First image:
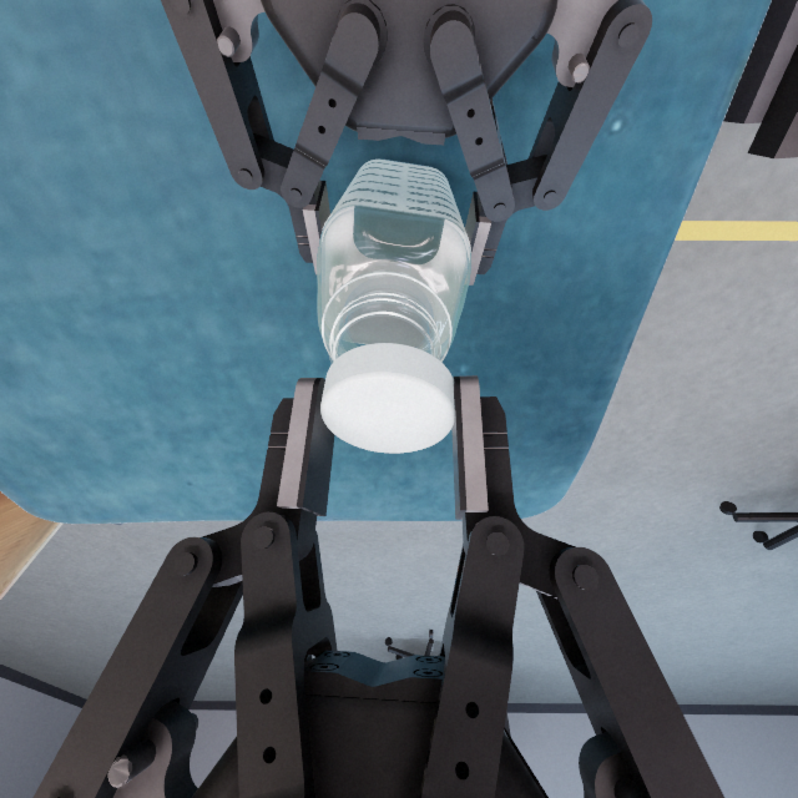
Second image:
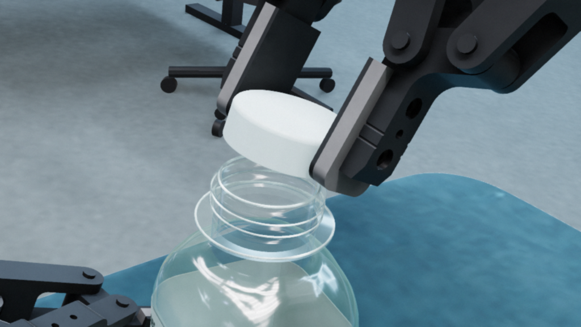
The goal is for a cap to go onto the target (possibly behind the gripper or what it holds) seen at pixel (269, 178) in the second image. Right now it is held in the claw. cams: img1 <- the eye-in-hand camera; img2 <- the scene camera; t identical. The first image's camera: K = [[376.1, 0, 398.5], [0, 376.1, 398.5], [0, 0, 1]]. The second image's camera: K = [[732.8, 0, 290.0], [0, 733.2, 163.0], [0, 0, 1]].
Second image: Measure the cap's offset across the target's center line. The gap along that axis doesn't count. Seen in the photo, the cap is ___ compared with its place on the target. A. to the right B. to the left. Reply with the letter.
A
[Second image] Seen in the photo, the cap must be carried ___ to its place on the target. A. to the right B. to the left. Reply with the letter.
B
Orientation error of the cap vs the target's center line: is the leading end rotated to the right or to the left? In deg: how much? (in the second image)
Left, 10°
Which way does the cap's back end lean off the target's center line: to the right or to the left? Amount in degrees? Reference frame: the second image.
Right, 10°
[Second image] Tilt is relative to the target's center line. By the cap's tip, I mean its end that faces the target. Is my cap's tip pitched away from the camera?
No.
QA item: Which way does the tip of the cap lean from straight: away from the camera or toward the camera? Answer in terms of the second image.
The tip leans 6° toward the camera.
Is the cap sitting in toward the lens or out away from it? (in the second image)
out
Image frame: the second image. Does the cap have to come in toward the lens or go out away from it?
in
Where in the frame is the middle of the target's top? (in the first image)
[384, 358]
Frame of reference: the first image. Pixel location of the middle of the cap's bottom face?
[390, 389]
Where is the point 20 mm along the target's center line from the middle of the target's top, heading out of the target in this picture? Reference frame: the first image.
[380, 400]
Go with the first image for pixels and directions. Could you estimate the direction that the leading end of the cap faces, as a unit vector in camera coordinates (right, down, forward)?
[0.05, -0.79, 0.62]
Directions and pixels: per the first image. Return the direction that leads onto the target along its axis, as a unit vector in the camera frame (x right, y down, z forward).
[0.02, -0.64, 0.77]
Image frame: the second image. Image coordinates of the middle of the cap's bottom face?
[284, 149]
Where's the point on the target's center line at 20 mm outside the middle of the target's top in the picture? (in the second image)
[276, 118]
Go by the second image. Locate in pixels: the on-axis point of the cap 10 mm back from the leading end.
[294, 119]
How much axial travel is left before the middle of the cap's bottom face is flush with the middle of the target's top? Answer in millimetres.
8 mm
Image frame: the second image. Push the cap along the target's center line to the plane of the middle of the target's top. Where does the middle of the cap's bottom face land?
[281, 171]
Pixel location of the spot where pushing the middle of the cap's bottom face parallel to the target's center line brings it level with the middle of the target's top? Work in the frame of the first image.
[391, 374]
